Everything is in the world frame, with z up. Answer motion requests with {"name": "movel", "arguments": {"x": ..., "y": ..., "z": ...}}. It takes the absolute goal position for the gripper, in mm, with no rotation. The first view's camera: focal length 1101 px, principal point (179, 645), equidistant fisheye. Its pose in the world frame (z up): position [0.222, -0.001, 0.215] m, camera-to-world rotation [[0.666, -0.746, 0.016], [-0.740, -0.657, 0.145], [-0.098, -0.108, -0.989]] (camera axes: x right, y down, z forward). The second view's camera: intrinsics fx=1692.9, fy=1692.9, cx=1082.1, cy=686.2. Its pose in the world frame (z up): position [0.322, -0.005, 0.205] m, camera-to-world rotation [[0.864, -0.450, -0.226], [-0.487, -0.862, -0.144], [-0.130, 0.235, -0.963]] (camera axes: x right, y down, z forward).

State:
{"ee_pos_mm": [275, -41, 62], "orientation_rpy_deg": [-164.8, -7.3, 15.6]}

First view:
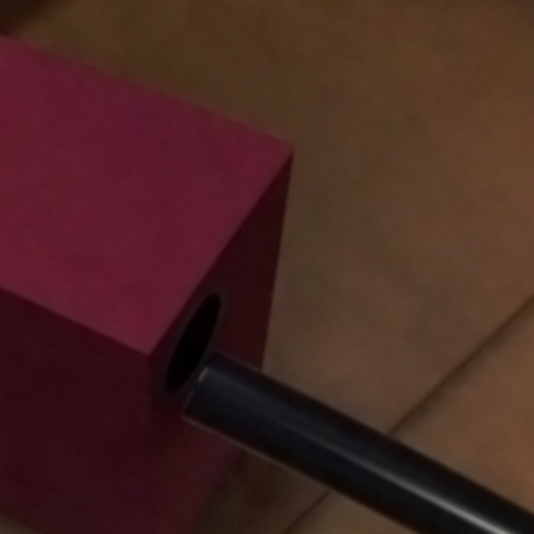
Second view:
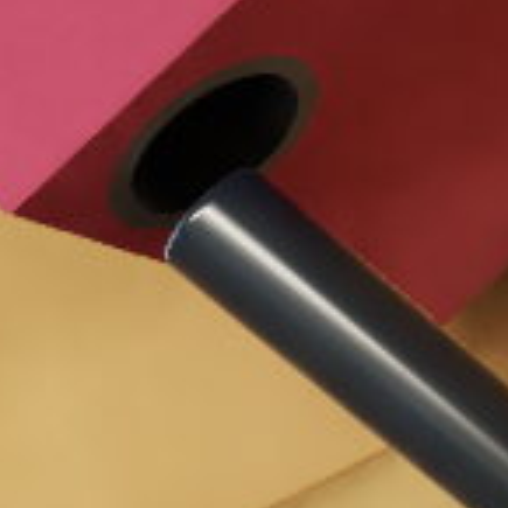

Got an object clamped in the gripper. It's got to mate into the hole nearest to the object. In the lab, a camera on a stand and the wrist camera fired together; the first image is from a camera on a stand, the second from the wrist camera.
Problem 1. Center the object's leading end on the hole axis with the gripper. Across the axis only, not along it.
{"name": "movel", "arguments": {"x": 279, "y": -40, "z": 62}}
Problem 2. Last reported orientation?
[-164.8, -7.3, 15.6]
